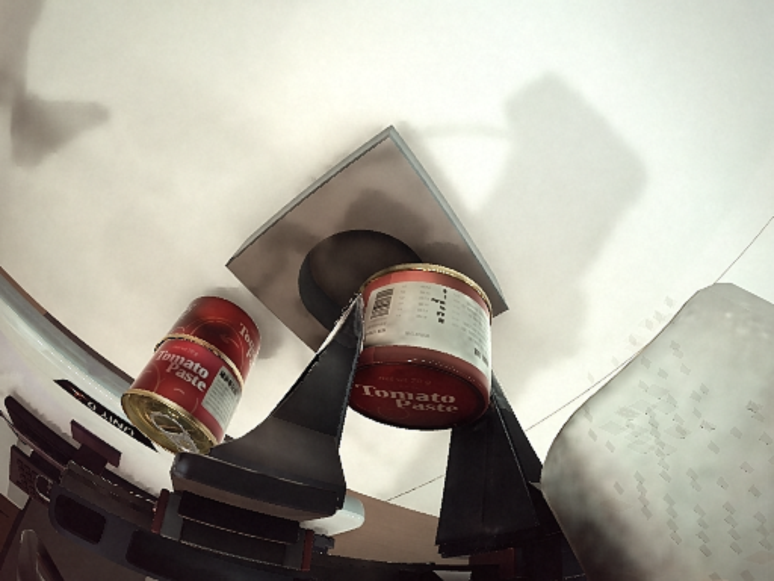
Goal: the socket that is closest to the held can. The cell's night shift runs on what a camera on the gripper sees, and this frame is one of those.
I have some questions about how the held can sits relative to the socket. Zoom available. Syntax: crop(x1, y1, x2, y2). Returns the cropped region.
crop(250, 100, 610, 460)
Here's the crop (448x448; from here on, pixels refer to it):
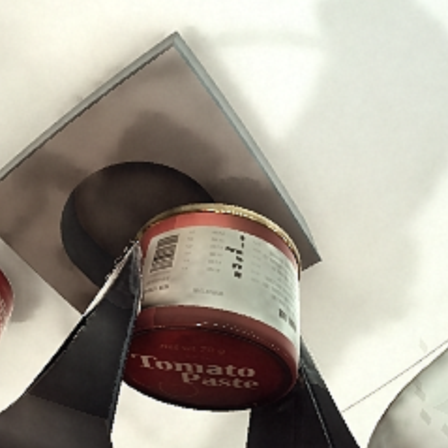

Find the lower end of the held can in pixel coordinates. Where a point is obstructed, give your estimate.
[215, 266]

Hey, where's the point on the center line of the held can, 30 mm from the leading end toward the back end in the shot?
[203, 348]

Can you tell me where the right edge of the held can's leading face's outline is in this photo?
[298, 277]

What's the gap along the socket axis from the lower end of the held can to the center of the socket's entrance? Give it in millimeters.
9.8 mm

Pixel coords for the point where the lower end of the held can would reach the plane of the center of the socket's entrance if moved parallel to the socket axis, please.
[213, 249]

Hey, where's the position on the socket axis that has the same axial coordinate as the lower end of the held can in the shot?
[138, 255]

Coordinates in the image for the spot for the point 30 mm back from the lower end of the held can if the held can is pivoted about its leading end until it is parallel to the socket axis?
[220, 334]

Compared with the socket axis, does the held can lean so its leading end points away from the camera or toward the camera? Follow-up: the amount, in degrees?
Toward, 13 degrees

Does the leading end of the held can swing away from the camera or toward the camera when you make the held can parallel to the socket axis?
Away

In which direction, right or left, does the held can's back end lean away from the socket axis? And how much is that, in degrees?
Left, 8 degrees

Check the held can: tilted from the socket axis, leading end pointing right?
Yes

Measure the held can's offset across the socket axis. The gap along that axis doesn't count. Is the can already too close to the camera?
No
